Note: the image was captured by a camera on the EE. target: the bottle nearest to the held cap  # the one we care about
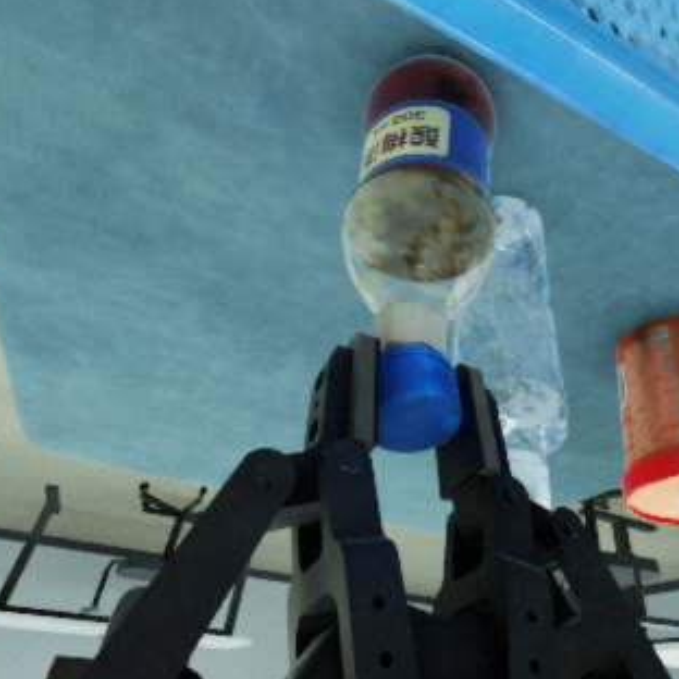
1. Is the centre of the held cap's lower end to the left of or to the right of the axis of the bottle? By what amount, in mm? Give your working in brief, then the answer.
Leading end at (407, 379), bottle at (408, 361)
Gap along the axis ≈ 5.3 mm
Pushed straight on, it lands at (408, 365)
Its miss has a component of 0.5 px to the right
Scale that way ≈ 3.1 px/mm
Offset = 0.5 / 3.1 = 0.2 mm
Answer: 0.2 mm right
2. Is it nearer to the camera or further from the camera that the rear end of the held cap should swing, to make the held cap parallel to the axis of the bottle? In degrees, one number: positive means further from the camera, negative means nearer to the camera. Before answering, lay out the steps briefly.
Leading end at (407, 379)
10 mm back along its center line: (410, 404)
If it were straight, that would be at (404, 408)
The difference has a component of 3.1 px nearer to the camera
At about 1.53 px/mm, that's 3.1 / 1.53 = 2.0 mm
Its rear end leans asin(2.0 / 10) = 12° that way, so its leading end points further from the camera
Answer: 12
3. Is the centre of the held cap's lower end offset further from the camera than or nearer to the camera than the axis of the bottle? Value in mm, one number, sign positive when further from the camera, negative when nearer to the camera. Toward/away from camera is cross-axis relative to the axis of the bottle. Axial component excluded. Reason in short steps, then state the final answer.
Leading end at (407, 379), bottle at (408, 361)
Gap along the axis ≈ 5.3 mm
Pushed straight on, it lands at (408, 365)
Its miss has a component of 3.5 px further from the camera
Scale that way ≈ 1.64 px/mm
Offset = 3.5 / 1.64 = 2.1 mm
Answer: 2.1
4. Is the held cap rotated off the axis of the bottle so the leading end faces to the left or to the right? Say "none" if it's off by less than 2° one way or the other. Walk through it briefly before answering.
Leading end at (407, 379)
10 mm back along its center line: (410, 404)
If it were straight, that would be at (404, 408)
The difference has a component of 5.1 px to the right
At about 3.29 px/mm, that's 5.1 / 3.29 = 1.6 mm
Its rear end leans asin(1.6 / 10) = 9° that way, so its leading end points to the left
Answer: Left
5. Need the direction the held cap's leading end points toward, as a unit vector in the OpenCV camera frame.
[-0.11, -0.64, 0.76]
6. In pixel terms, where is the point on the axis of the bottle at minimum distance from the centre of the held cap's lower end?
(407, 376)
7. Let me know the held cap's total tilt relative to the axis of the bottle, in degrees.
15
